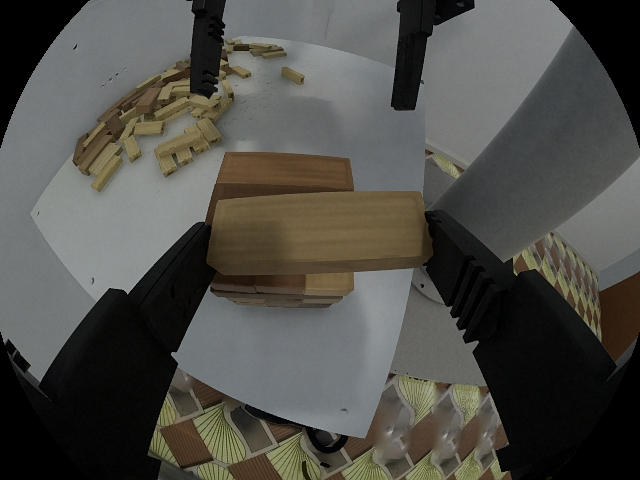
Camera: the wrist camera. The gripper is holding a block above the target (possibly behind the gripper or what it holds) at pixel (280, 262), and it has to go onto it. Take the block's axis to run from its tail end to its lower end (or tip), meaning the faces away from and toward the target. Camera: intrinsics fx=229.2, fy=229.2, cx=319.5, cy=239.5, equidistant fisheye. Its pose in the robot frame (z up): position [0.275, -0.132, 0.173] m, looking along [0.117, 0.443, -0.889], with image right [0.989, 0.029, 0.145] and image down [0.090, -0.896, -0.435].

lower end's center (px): [320, 242]
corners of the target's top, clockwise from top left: [258, 237], [306, 240], [306, 288], [253, 286]
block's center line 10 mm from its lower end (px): [319, 228]
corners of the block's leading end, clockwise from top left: [230, 218], [409, 210], [421, 268], [222, 275]
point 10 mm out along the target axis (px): [280, 253]
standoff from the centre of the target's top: 27 mm
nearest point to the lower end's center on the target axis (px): [280, 233]
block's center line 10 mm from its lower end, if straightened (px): [325, 227]
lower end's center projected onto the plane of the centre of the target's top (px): [311, 268]

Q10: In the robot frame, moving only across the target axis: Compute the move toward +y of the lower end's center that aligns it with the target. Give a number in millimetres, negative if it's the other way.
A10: 2

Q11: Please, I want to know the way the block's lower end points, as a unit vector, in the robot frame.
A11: [0.18, 0.04, -0.98]

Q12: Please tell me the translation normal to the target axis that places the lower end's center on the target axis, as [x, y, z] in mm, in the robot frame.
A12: [-13.5, 1.8, 0.0]

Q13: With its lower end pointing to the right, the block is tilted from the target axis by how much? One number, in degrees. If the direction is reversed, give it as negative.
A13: 10

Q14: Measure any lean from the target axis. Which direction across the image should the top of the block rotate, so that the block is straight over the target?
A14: Right

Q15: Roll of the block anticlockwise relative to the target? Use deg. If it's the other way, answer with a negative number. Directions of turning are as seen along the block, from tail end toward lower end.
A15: 1

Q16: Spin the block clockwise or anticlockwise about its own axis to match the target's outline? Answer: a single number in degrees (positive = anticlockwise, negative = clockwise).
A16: -1

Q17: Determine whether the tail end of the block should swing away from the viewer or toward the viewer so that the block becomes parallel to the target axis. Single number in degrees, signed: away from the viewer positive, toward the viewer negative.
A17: 3
